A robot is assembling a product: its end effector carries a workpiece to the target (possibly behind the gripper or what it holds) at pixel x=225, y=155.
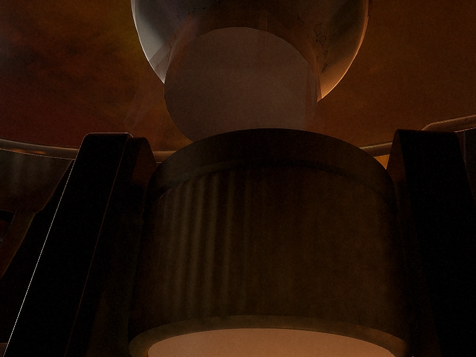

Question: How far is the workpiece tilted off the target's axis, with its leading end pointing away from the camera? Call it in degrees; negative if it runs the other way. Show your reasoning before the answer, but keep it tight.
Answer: If it were straight, the workpiece would be seen about 47° from end-on
It's seen about 59° from end-on
Its rear end leans 59 - 47 = 12° further from the camera, so its leading end points nearer to the camera
So: -12

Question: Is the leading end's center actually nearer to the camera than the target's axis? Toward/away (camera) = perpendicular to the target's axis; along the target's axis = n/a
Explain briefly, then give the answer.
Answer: Leading end at x=268, y=209, target at x=225, y=155
Gap along the axis ≈ 5.2 mm
Pushed straight on, it lands at x=269, y=182
Its miss has a component of 24.4 px further from the camera
Scale that way ≈ 5.29 px/mm
Offset = 24.4 / 5.29 = 4.6 mm
So: no

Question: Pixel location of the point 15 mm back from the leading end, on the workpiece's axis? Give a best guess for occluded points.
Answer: x=268, y=319

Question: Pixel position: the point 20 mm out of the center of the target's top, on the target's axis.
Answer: x=208, y=277

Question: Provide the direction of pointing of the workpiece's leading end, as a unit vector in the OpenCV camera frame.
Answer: [0.04, -0.82, 0.56]

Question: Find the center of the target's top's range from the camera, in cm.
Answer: 6.3 cm

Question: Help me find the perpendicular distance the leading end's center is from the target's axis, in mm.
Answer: 7.9 mm
